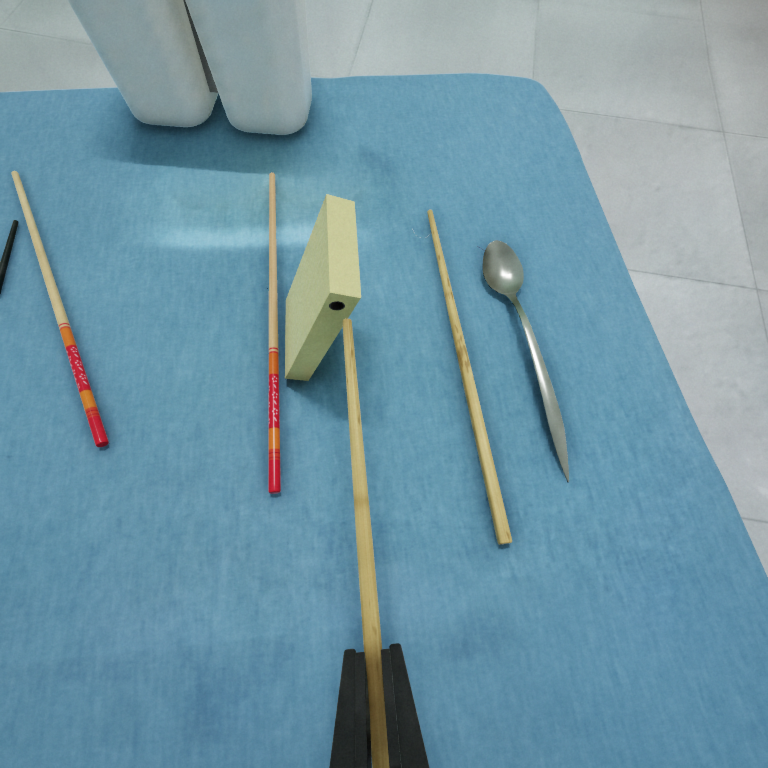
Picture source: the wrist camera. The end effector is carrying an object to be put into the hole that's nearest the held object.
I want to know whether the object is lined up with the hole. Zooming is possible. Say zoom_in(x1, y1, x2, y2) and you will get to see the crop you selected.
zoom_in(310, 270, 420, 380)
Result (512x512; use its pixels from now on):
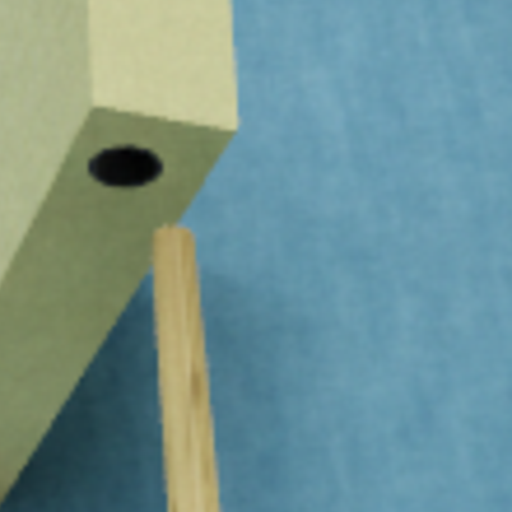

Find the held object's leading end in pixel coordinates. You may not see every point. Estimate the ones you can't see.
[171, 230]

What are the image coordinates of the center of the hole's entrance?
[125, 167]

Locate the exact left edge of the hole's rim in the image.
[94, 168]

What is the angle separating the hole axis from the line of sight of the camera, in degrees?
56°

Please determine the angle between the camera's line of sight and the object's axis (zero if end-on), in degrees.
68°

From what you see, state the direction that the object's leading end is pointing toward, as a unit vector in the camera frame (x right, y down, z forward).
[-0.09, -0.97, 0.23]

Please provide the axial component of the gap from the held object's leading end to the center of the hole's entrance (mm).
7.1 mm

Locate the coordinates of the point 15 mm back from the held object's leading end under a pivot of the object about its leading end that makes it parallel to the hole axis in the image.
[179, 375]

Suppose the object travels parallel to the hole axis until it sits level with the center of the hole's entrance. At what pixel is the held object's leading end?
[168, 165]

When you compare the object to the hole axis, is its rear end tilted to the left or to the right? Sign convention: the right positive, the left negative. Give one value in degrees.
2

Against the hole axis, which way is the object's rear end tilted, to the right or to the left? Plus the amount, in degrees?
Right, 2°

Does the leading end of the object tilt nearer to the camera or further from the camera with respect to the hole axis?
Nearer

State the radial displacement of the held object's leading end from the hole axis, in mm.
4.0 mm
